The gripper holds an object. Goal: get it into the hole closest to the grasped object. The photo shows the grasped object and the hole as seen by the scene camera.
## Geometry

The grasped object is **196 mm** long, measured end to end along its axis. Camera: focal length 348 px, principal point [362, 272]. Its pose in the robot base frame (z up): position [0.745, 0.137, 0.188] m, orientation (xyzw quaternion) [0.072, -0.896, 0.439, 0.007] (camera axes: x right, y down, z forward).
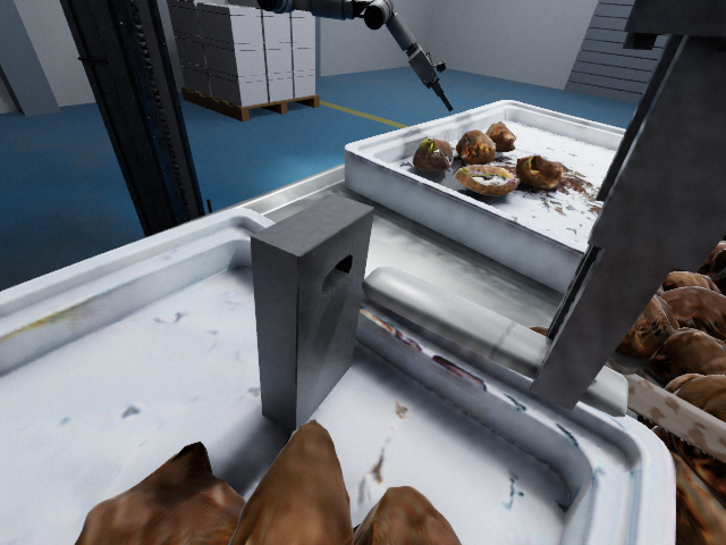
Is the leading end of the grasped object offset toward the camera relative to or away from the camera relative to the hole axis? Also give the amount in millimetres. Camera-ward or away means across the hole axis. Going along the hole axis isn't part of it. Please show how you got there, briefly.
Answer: Leading end at [368, 276], hole at [338, 275]
Gap along the axis ≈ 10.6 mm
Pushed straight in, it lands at [347, 267]
Its miss has a component of 6.0 px away from the camera
Scale that way ≈ 0.94 px/mm
Offset = 6.0 / 0.94 = 6.4 mm
=> 6.4 mm away
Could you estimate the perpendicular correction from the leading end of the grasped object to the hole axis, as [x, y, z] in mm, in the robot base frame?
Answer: [3.0, 7.2, 0.9]
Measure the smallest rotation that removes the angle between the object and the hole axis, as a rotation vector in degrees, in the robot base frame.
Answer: [0, 1, 4]
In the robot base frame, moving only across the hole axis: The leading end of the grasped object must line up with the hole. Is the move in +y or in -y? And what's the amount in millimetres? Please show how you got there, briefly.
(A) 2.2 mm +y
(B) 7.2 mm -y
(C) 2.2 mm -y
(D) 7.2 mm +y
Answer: Move down in the image ≈ 4.6 mm, along [0.26, 0.62, -0.74]
Move away from the camera ≈ -6.4 mm, along [-0.29, -0.68, -0.67]
y: 4.6 × 0.62 + -6.4 × -0.68 = 7.2 mm
=> D
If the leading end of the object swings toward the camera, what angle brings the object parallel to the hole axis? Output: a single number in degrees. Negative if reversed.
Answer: 2
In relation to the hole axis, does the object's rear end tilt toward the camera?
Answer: Yes
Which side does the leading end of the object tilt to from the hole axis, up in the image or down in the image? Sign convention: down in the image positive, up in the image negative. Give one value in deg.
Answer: -3
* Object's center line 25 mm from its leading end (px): [421, 301]
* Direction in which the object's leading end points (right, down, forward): [-0.83, -0.40, 0.39]
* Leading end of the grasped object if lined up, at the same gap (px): [359, 284]
